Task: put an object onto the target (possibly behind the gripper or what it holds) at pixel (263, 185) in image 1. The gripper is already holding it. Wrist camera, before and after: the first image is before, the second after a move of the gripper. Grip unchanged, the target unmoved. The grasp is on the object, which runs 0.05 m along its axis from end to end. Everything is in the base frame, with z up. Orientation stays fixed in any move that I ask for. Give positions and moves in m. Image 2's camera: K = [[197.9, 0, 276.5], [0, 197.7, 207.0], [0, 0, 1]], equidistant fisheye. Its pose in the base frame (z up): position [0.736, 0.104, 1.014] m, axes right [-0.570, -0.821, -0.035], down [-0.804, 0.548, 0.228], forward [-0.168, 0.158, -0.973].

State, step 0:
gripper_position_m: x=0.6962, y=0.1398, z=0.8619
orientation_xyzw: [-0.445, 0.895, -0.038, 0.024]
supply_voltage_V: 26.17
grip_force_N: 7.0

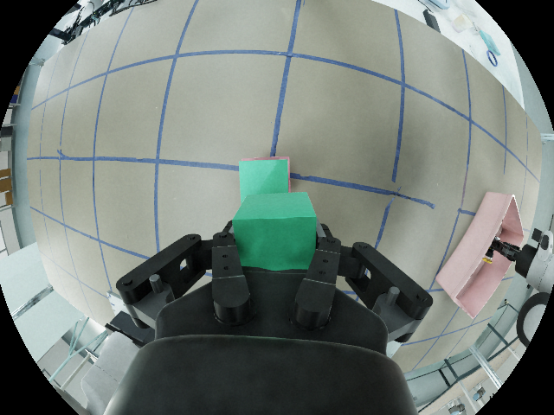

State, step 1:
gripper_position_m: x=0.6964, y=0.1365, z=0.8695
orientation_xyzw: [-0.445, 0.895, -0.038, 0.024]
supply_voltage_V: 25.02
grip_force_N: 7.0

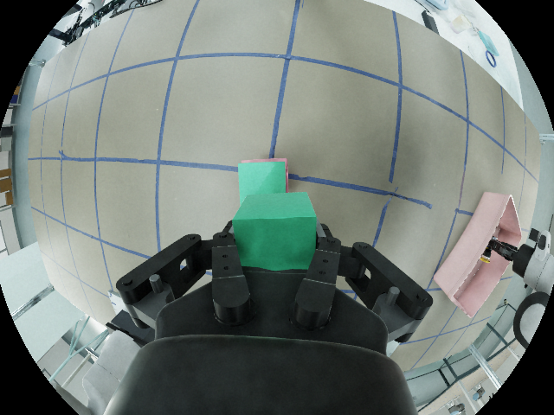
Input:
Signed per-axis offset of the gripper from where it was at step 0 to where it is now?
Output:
x=0.0002, y=-0.0033, z=0.0076
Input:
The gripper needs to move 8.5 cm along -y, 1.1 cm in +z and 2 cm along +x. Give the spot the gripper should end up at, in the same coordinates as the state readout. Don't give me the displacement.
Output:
x=0.7164, y=0.0515, z=0.8805
